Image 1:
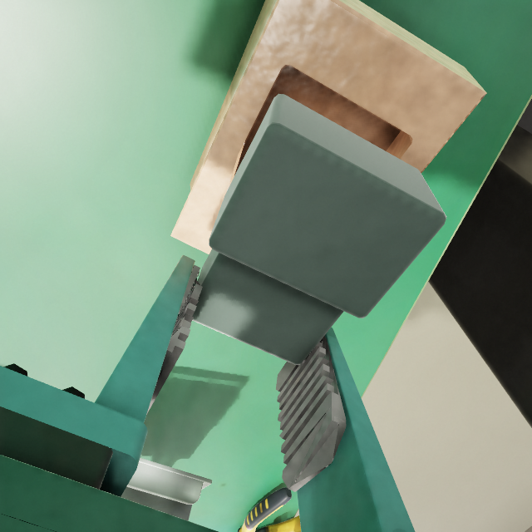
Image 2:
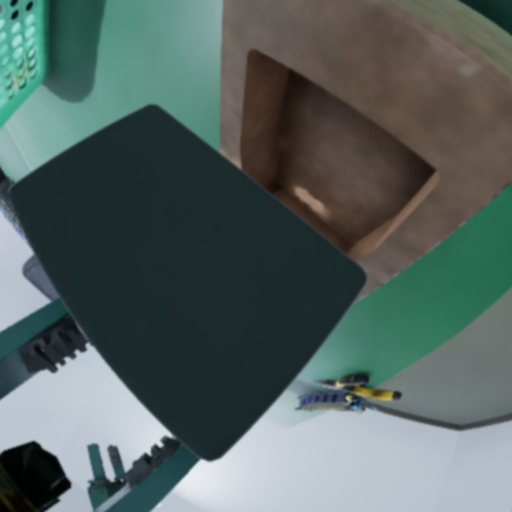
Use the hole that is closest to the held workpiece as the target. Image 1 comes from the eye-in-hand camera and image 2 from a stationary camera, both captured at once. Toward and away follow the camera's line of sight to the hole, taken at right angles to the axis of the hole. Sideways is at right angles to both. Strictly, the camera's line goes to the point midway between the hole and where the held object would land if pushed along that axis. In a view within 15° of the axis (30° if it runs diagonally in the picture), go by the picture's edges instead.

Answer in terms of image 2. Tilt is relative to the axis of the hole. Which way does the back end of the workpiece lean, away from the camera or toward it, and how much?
Toward the camera, 6 degrees.
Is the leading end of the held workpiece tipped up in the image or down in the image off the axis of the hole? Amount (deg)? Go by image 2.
0°
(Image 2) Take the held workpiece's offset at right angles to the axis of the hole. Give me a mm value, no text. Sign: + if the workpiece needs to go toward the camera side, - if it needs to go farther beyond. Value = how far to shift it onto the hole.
-1
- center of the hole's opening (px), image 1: (301, 181)
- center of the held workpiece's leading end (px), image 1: (296, 221)
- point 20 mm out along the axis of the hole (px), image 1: (296, 209)
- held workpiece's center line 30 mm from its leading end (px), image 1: (295, 276)
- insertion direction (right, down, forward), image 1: [0.13, -0.60, 0.79]
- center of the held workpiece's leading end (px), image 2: (228, 260)
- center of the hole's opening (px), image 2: (303, 192)
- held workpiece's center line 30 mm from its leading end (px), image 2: (127, 350)
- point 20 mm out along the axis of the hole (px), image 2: (251, 239)
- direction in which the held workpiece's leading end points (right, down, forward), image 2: [0.65, -0.55, 0.52]
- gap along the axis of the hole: 28 mm
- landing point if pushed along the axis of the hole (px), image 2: (304, 191)
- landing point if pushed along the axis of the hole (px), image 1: (303, 180)
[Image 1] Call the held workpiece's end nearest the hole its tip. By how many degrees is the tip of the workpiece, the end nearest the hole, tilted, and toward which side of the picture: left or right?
3° to the left
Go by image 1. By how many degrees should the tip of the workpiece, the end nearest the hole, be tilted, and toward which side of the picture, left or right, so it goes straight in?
3° to the right
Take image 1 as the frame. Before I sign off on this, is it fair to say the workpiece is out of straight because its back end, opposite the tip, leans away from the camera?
No
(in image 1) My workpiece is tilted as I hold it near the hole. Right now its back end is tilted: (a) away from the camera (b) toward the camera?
b
